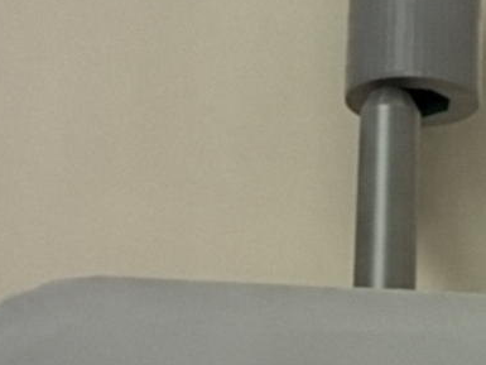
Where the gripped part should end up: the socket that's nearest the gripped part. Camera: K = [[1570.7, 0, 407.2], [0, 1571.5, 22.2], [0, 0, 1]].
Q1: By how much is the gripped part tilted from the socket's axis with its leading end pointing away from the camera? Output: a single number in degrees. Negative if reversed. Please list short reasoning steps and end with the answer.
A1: If it were straight, the gripped part would be seen about 67° from end-on
It's seen about 67° from end-on
Its back end leans 67 - 67 = 0°
So: 0

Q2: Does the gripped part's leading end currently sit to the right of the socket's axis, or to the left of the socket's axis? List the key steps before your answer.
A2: Leading end at (390, 92), socket at (412, 102)
Gap along the axis ≈ 0.3 mm
Pushed straight in, it lands at (390, 90)
Its miss has a component of 22.2 px to the left
Scale that way ≈ 8.32 px/mm
Offset = 22.2 / 8.32 = 2.7 mm
So: Left

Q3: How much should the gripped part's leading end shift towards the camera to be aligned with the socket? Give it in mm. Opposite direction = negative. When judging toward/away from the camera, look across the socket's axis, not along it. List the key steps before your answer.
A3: Leading end at (390, 92), socket at (412, 102)
Gap along the axis ≈ 0.3 mm
Pushed straight in, it lands at (390, 90)
Its miss has a component of 12.0 px nearer to the camera
Scale that way ≈ 3.19 px/mm
Offset = 12.0 / 3.19 = 3.8 mm
So: -3.8

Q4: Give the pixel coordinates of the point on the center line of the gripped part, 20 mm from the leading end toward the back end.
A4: (385, 255)

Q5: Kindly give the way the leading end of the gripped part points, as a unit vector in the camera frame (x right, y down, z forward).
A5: [0.03, -0.90, 0.43]

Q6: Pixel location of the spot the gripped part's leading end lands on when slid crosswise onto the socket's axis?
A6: (412, 105)
